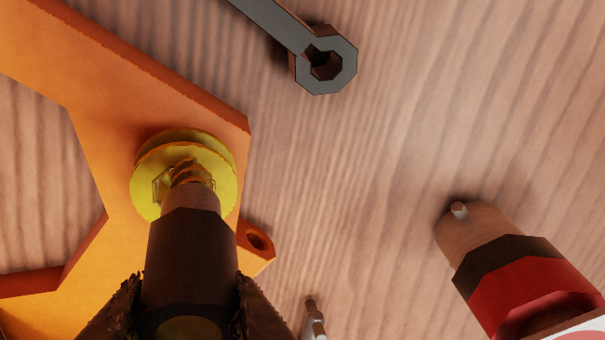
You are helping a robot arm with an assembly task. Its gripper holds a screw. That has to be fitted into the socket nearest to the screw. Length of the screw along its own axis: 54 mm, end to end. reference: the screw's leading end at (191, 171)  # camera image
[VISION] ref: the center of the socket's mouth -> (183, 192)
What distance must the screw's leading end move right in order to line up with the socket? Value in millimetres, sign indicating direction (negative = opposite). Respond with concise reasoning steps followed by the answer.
Leading end at (191, 171), socket at (183, 192)
Gap along the axis ≈ 0.7 mm
Pushed straight in, it lands at (191, 170)
Its miss has a component of 7.3 px right
Scale that way ≈ 3.27 px/mm
Offset = 7.3 / 3.27 = 2.2 mm
=> -2.2
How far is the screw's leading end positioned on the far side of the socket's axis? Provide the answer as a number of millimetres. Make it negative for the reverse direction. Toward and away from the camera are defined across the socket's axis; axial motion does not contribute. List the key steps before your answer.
Leading end at (191, 171), socket at (183, 192)
Gap along the axis ≈ 0.7 mm
Pushed straight in, it lands at (191, 170)
Its miss has a component of 22.6 px toward the camera
Scale that way ≈ 2.67 px/mm
Offset = 22.6 / 2.67 = 8.5 mm
=> -8.5
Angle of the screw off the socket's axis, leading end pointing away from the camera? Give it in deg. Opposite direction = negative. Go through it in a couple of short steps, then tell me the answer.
Leading end at (191, 171)
50 mm back along its center line: (189, 320)
If it were straight, that would be at (188, 313)
The difference has a component of 7.7 px away from the camera
At about 3.34 px/mm, that's 7.7 / 3.34 = 2.3 mm
Its rear end leans asin(2.3 / 50) = 3° that way, so its leading end points toward the camera
=> -3
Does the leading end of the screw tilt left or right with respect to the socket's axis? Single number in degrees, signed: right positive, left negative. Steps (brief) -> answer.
Leading end at (191, 171)
50 mm back along its center line: (189, 320)
If it were straight, that would be at (188, 313)
The difference has a component of 0.5 px right
At about 5.0 px/mm, that's 0.5 / 5.0 = 0.1 mm
Its rear end leans asin(0.1 / 50) = 0° that way
=> 0
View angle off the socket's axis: 37°
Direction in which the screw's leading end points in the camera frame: [-0.01, -0.52, 0.85]
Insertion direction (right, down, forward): [-0.01, -0.48, 0.88]
